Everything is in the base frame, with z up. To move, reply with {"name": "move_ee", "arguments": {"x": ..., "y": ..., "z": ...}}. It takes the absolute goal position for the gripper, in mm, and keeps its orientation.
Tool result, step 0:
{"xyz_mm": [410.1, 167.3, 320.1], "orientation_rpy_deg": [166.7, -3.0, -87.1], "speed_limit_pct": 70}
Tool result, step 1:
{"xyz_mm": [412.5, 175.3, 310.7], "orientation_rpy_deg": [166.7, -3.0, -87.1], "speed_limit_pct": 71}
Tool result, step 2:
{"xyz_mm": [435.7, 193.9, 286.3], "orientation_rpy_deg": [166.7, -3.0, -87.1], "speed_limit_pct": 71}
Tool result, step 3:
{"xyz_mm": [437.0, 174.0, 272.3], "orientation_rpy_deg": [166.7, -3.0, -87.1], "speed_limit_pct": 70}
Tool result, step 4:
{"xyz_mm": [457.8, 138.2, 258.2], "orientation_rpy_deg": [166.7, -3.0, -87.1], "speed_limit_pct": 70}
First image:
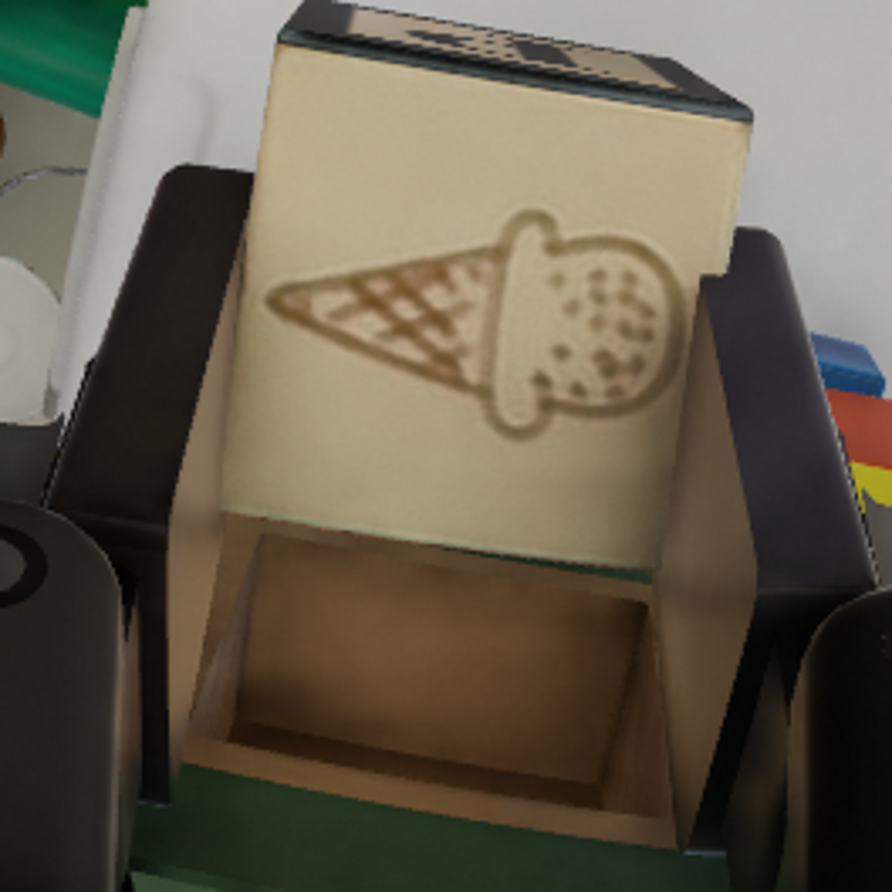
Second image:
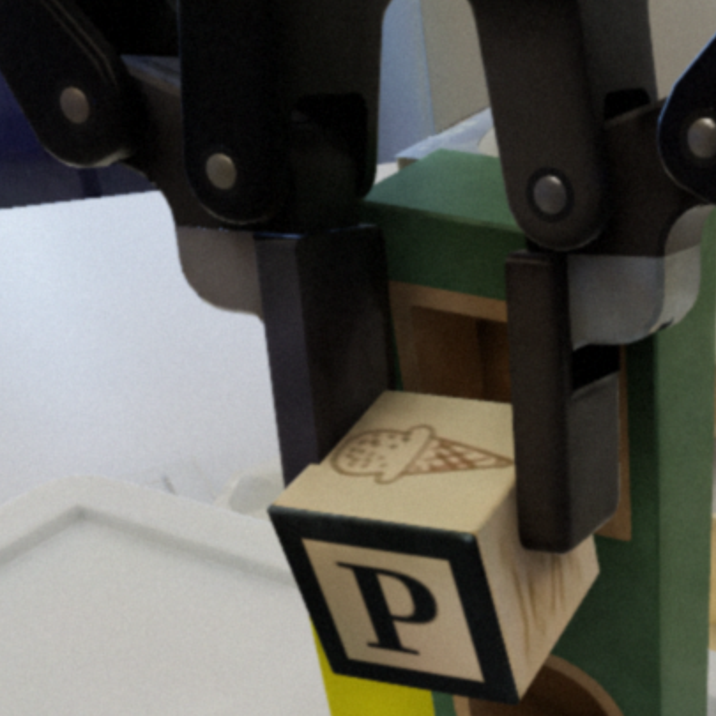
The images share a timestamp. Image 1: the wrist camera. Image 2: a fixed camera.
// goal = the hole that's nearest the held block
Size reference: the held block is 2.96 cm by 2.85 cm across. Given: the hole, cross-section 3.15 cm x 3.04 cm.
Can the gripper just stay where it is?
{"name": "move_ee", "arguments": {"x": 457.8, "y": 138.2, "z": 258.2}}

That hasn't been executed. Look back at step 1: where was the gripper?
[412.5, 175.3, 310.7]

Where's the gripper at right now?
[457.8, 138.2, 258.2]
